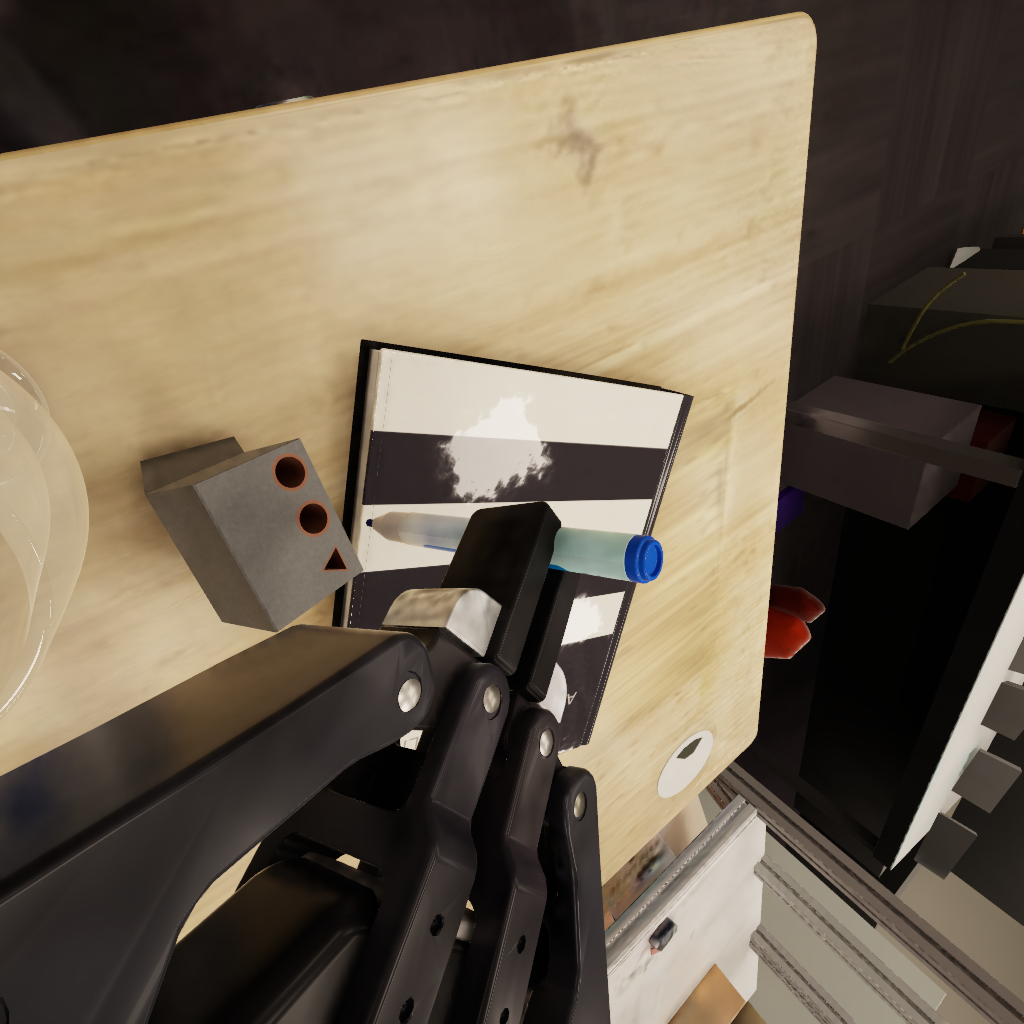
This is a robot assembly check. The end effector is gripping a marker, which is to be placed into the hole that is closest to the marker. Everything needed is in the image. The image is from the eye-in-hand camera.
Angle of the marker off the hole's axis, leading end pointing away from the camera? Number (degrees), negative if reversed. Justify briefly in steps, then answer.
Leading end at [367, 522]
50 mm back along its center line: [480, 537]
If it were straight, that would be at [485, 515]
The difference has a component of 4.9 px toward the camera
At about 2.7 px/mm, that's 4.9 / 2.7 = 1.8 mm
Its tail end leans asin(1.8 / 50) = 2° that way, so its leading end points away from the camera
Answer: 2
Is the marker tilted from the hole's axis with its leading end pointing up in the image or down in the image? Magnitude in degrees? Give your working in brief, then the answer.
Leading end at [367, 522]
50 mm back along its center line: [480, 537]
If it were straight, that would be at [485, 515]
The difference has a component of 21.3 px down in the image
At about 3.95 px/mm, that's 21.3 / 3.95 = 5.4 mm
Its tail end leans asin(5.4 / 50) = 6° that way, so its leading end points up in the image
Answer: up, 6 degrees
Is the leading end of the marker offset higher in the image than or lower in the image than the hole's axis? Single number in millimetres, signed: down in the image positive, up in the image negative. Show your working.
Leading end at [367, 522], hole at [313, 518]
Gap along the axis ≈ 31.6 mm
Pushed straight in, it lands at [313, 525]
Its miss has a component of 7.1 px down in the image
Scale that way ≈ 2.86 px/mm
Offset = 7.1 / 2.86 = 2.5 mm
Answer: 2.5
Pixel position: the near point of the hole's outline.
[299, 519]
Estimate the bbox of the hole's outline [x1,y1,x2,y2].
[299, 503, 327, 533]
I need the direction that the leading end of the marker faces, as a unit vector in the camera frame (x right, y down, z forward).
[-0.75, -0.06, 0.66]
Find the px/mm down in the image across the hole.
2.9
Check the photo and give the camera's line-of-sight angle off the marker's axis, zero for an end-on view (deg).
34 degrees
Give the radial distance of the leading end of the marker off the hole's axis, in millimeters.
2.5 mm
